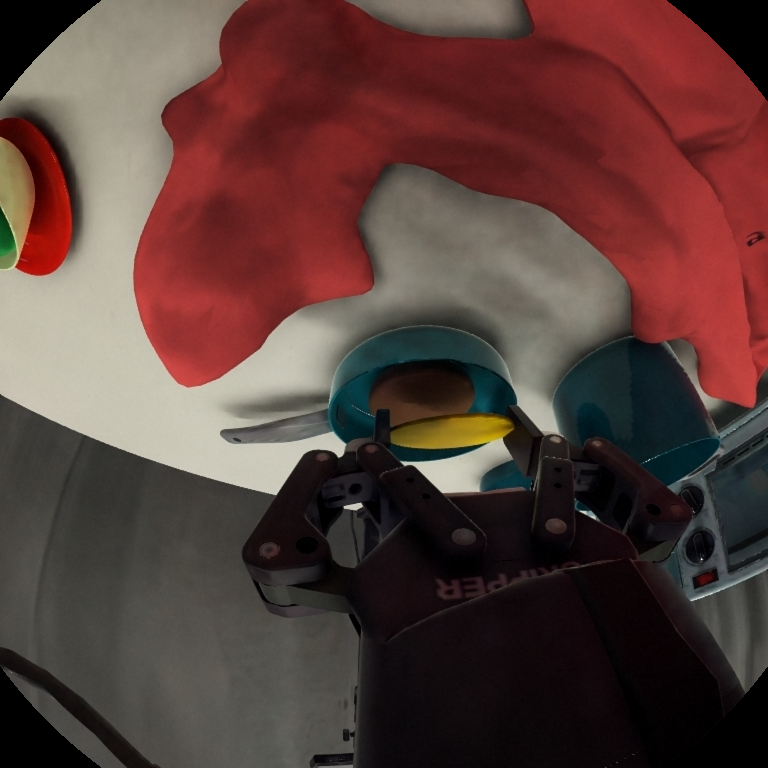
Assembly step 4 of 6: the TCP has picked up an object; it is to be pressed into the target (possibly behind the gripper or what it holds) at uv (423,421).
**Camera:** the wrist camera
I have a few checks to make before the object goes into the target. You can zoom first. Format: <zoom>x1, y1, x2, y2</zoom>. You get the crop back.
<zoom>190, 220, 600, 630</zoom>
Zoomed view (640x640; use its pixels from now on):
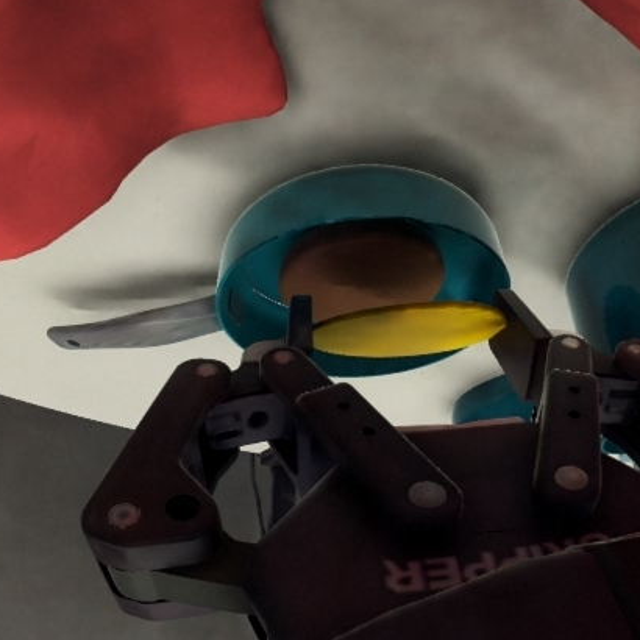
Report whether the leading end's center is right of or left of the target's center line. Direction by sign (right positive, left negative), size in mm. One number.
14.4
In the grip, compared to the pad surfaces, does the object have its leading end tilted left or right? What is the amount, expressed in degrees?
Can't tell exactly from this view: somewhere between 6 degrees left and 40 degrees right. A closer look or another angle would help.
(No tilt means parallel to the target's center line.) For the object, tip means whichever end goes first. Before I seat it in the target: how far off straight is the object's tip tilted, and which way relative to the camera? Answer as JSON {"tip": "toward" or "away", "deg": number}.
{"tip": "toward", "deg": 15}
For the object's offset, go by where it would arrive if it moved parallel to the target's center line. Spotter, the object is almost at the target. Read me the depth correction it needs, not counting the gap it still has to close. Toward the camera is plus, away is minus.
-19.7 mm
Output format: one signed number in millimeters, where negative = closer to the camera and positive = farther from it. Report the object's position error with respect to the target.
-19.7
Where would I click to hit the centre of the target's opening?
[363, 315]
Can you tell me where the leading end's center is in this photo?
[406, 330]
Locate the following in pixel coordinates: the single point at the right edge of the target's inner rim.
[505, 299]
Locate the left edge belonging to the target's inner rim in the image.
[224, 327]
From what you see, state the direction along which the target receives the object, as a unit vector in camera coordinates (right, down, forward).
[0.00, -0.80, 0.60]
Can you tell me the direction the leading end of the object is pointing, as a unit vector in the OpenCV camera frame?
[-0.01, -0.92, 0.38]
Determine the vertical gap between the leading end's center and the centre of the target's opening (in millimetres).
18.8 mm
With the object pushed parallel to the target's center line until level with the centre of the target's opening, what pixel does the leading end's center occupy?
[400, 282]
